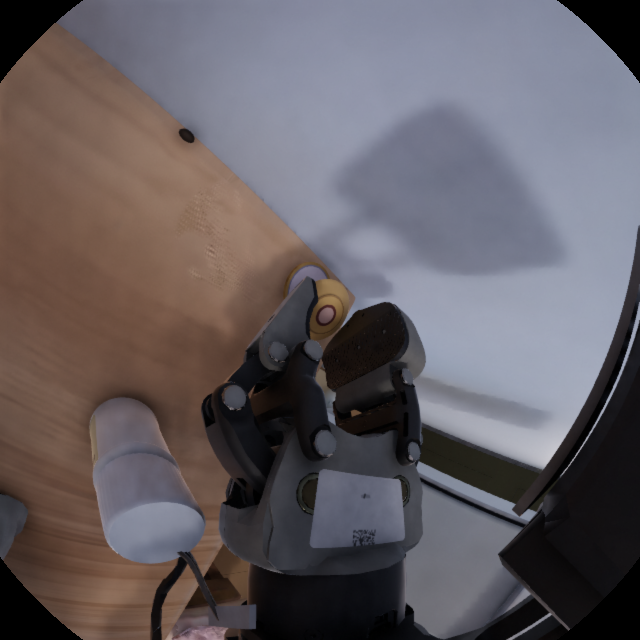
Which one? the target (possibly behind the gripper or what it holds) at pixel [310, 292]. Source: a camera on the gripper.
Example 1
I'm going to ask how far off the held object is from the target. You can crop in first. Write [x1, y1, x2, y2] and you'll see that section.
[240, 220, 410, 390]
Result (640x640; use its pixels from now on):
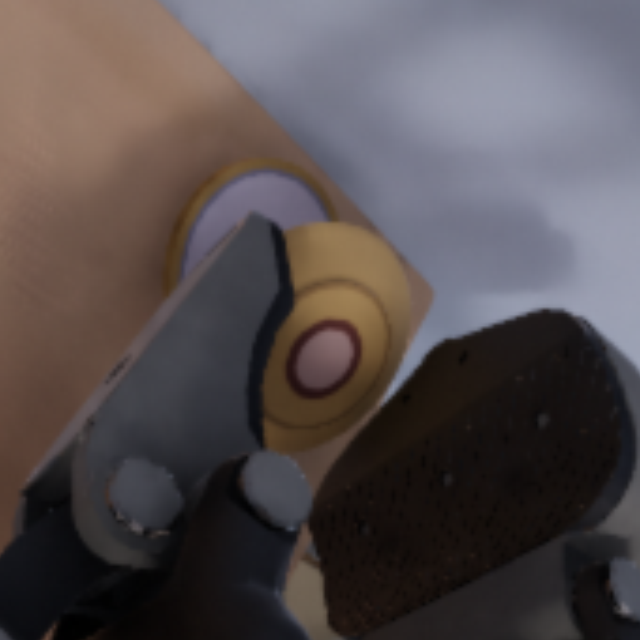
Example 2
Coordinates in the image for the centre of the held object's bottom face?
(305, 343)
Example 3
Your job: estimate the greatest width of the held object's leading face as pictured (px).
256 px
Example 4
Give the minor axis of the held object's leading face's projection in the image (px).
196 px
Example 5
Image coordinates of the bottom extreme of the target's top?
(238, 384)
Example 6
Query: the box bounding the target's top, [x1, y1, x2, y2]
[171, 158, 343, 384]
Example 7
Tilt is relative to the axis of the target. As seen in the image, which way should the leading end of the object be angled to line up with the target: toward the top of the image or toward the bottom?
bottom
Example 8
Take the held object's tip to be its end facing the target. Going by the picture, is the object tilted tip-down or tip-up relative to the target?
tip-up
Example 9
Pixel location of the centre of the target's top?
(263, 272)
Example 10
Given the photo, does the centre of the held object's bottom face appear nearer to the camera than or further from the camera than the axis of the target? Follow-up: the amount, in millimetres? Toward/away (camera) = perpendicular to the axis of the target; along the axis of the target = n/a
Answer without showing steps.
Nearer, 6.6 mm
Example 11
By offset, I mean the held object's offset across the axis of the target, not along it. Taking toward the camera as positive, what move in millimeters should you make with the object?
-6.6 mm
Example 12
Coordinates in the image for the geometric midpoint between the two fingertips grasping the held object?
(345, 280)
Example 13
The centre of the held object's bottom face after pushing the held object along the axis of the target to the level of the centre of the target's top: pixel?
(221, 321)
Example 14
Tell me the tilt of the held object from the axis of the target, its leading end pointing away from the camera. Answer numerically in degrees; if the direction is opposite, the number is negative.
+8
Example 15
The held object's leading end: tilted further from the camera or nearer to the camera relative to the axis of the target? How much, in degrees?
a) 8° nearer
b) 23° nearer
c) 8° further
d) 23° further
c
